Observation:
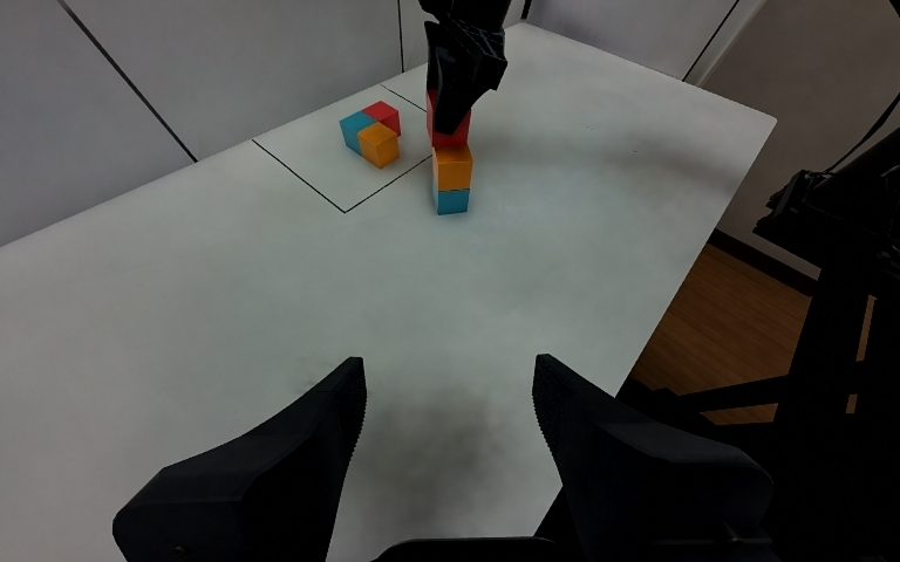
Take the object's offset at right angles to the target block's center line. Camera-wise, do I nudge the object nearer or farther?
nearer

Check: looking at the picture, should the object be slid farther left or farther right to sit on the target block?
Farther right
